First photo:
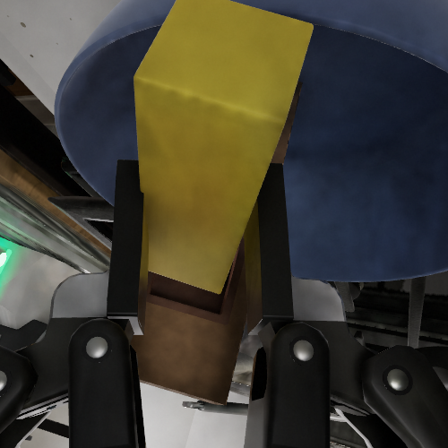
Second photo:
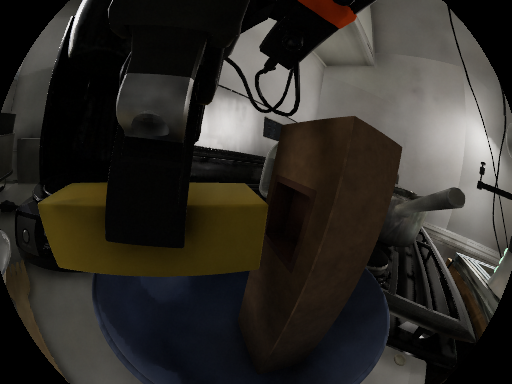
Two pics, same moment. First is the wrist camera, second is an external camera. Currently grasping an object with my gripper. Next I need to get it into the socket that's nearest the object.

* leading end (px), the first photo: (194, 248)
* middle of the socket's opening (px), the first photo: (194, 268)
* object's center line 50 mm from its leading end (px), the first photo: (210, 156)
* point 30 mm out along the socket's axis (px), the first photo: (202, 240)
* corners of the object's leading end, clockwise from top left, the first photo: (170, 206), (241, 228), (220, 295), (144, 270)
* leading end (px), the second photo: (251, 223)
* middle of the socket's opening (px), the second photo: (283, 219)
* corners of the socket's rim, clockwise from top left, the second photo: (277, 181), (310, 197), (290, 264), (265, 233)
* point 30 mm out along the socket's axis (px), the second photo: (213, 213)
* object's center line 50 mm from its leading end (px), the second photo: (123, 225)
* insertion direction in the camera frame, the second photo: [0.93, 0.12, 0.35]
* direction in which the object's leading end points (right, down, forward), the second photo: [0.94, 0.00, 0.35]
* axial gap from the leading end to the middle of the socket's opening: 14.8 mm
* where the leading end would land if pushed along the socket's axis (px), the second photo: (284, 225)
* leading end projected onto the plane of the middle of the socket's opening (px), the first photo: (191, 261)

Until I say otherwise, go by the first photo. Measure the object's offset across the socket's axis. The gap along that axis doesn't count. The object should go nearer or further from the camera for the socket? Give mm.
Nearer, 2.2 mm.

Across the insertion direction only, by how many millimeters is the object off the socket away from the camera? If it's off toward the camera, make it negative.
+2.2 mm

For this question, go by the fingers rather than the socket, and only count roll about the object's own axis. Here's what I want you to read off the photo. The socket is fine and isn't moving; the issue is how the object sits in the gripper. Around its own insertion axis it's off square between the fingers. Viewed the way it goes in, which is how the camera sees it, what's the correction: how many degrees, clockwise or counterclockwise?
17.9 degrees counterclockwise

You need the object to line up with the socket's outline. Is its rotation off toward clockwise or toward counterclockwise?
It's off toward clockwise.

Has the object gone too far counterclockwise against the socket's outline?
No

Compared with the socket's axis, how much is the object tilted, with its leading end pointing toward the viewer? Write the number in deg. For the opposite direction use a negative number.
6.7

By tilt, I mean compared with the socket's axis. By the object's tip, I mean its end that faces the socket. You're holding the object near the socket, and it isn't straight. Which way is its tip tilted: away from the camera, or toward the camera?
toward
